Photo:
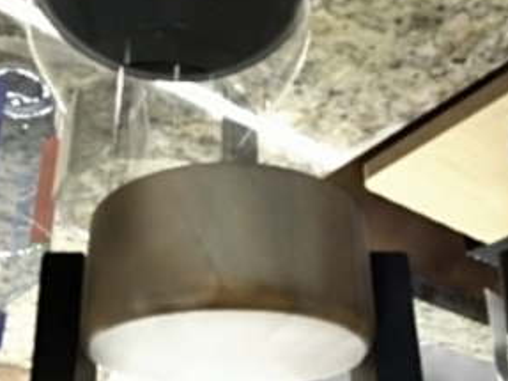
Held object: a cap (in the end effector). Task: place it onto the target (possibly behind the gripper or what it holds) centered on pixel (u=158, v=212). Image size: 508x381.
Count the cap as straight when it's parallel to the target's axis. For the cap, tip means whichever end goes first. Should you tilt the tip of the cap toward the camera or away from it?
away
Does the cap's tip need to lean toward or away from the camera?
It needs to lean away from the camera.
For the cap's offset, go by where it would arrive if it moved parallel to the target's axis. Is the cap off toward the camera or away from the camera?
toward the camera
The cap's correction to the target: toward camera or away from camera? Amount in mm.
Away from camera, 14.0 mm.
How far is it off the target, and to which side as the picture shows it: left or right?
13.5 mm to the right
